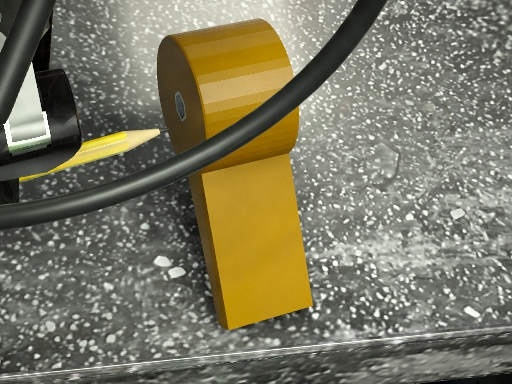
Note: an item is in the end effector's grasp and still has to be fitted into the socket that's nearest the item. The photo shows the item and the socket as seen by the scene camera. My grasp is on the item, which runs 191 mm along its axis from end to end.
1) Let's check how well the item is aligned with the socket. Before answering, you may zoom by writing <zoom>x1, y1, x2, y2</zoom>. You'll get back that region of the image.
<zoom>60, 40, 190, 170</zoom>
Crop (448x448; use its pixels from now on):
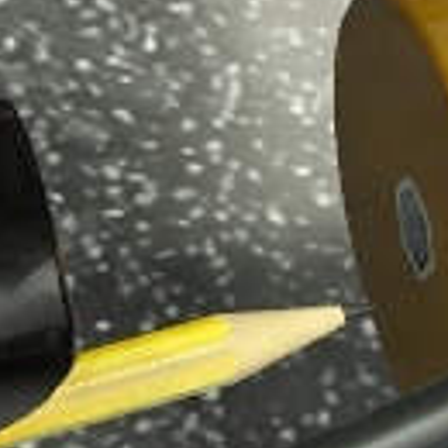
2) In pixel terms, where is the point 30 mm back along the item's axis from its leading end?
(89, 387)
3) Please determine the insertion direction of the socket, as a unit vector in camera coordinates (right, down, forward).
[0.92, -0.23, 0.33]
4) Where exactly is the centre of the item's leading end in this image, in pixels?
(374, 306)
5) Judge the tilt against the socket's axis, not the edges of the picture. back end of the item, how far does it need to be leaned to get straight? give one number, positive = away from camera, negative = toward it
-5°
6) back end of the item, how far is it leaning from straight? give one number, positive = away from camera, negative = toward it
+5°
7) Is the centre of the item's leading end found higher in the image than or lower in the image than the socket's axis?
Lower
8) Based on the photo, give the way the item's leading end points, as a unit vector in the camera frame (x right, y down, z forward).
[0.93, -0.29, 0.24]
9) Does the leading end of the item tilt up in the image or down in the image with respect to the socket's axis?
Up
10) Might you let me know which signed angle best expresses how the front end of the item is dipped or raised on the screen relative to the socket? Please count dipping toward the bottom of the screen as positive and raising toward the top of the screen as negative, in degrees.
-4°
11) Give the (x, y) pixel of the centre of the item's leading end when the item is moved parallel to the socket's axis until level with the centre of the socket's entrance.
(429, 294)
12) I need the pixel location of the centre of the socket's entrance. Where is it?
(414, 228)
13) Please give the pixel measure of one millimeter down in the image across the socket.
9.9
